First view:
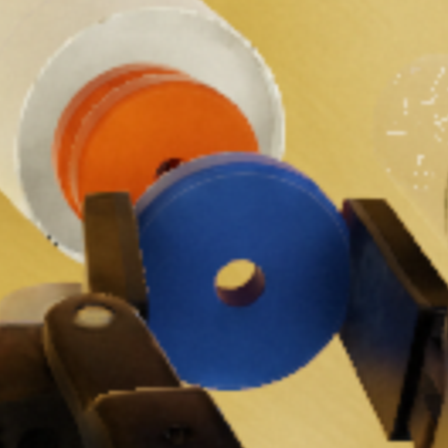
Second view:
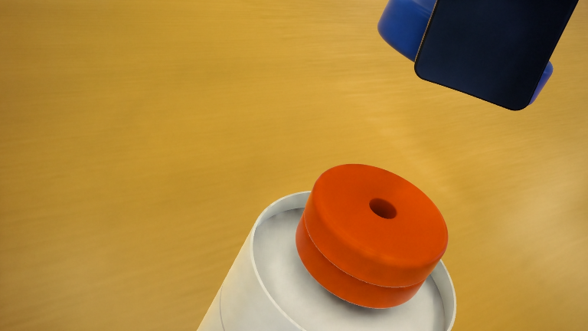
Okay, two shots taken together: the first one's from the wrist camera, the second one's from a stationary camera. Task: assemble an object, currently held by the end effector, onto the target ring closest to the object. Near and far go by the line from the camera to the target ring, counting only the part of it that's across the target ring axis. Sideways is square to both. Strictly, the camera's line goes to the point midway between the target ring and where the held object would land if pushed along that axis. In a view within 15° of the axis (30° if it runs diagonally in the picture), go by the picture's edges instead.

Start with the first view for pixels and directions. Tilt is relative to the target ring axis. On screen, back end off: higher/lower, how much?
Higher, 3°

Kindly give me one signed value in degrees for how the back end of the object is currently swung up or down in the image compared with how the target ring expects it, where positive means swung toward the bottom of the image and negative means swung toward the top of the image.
-3°

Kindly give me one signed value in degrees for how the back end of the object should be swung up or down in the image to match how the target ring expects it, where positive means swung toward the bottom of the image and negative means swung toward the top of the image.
+3°

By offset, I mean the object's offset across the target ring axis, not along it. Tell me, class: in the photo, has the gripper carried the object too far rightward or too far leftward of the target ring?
It has carried it too far leftward.

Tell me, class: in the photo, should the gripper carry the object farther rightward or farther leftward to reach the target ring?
It should carry it farther rightward.

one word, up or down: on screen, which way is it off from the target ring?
down

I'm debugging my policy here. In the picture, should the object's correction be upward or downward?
Upward

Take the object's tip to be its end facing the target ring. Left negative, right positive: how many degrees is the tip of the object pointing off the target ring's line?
11°

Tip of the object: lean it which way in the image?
Left
